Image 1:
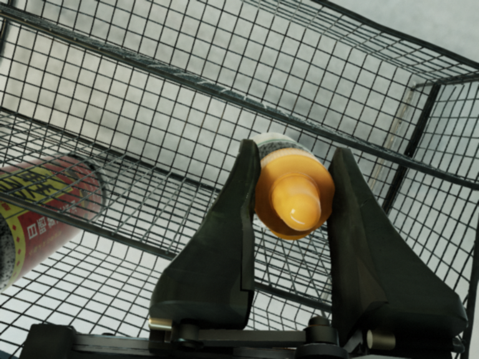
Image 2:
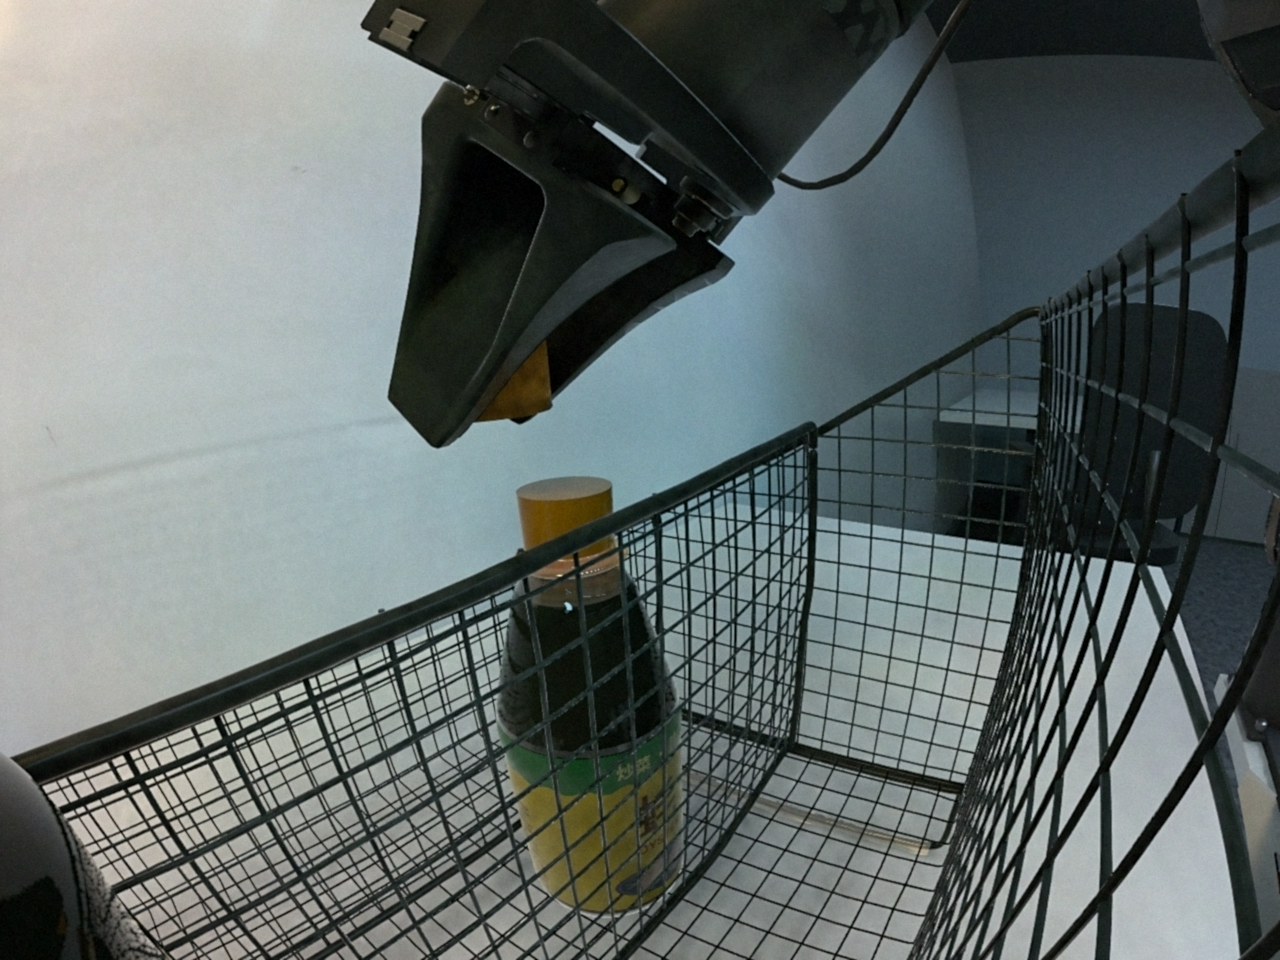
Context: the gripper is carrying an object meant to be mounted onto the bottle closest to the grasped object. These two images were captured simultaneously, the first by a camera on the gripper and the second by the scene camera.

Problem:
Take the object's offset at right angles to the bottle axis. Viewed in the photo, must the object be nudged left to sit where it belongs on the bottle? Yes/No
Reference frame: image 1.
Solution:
No
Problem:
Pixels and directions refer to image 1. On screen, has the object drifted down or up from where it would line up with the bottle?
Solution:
Up
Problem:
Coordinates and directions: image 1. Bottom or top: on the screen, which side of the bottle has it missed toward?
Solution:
top
